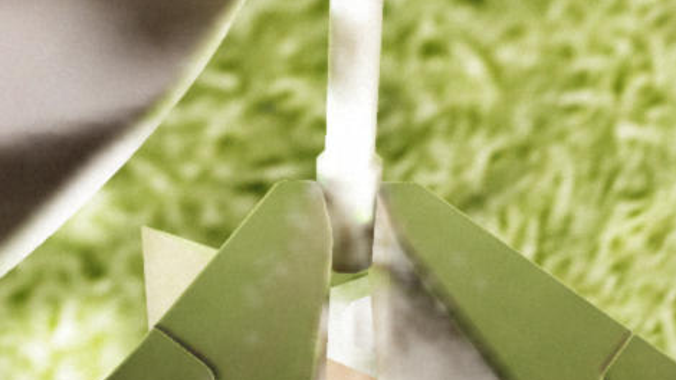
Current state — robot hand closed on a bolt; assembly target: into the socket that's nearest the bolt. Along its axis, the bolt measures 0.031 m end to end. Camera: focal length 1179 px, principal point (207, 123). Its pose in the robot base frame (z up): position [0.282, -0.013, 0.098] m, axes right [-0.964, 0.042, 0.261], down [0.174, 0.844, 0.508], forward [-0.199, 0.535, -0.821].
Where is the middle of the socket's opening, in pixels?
(387, 324)

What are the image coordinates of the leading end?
(345, 253)

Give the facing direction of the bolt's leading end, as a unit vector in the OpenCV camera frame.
[0.03, 0.84, 0.54]

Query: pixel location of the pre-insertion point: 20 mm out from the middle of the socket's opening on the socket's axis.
(399, 144)

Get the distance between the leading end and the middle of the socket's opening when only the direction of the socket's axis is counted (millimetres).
5 mm

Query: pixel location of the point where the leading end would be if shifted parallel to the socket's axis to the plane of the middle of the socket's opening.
(344, 297)

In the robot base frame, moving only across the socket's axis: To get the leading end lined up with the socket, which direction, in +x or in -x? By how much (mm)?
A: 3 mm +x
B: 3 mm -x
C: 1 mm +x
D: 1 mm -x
B

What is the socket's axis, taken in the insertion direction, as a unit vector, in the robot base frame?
[0.01, 1.00, 0.00]

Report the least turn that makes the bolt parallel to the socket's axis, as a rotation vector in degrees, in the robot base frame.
[0, 0, 0]

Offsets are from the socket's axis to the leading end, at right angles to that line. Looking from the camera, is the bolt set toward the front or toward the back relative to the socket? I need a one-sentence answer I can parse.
It is set toward the back.

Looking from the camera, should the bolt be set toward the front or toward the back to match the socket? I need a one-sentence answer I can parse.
It should be set toward the front.

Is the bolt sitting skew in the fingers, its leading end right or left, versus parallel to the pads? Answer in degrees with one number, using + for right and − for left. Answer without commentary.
1

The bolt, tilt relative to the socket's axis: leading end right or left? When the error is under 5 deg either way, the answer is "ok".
ok
